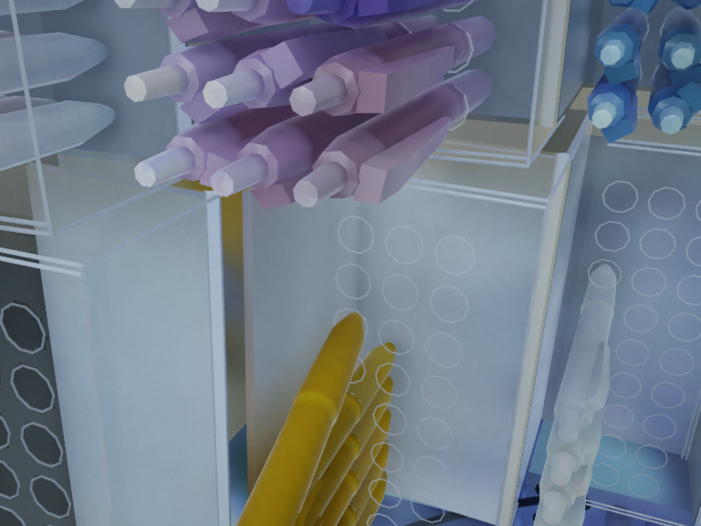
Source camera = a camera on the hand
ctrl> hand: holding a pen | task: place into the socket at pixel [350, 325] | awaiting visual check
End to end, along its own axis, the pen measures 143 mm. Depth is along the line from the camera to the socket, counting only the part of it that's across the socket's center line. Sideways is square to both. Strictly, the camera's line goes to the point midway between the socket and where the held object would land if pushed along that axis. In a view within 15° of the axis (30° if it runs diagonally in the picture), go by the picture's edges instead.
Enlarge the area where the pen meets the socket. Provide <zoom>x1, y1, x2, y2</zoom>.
<zoom>300, 250, 420, 370</zoom>
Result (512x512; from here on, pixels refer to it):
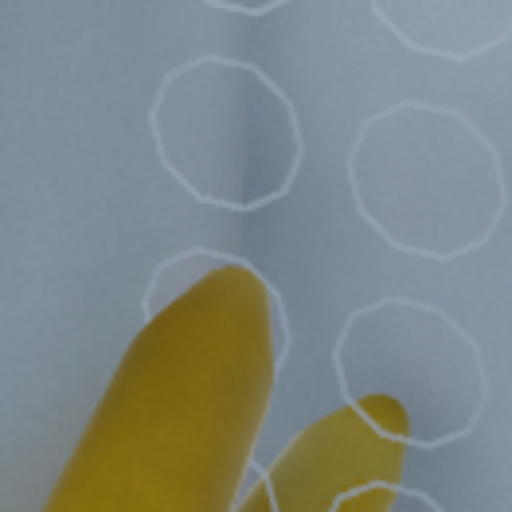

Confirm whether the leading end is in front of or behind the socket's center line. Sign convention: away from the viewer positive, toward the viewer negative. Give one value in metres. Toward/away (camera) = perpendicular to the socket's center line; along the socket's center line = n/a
-0.006

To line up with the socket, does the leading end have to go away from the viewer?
yes
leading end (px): [242, 279]
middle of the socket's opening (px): [216, 320]
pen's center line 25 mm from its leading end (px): [165, 460]
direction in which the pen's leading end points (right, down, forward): [0.22, -0.45, 0.87]
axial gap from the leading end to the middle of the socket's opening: 0.003 m
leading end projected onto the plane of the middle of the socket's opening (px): [255, 264]
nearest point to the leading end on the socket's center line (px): [203, 335]
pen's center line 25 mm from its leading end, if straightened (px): [110, 426]
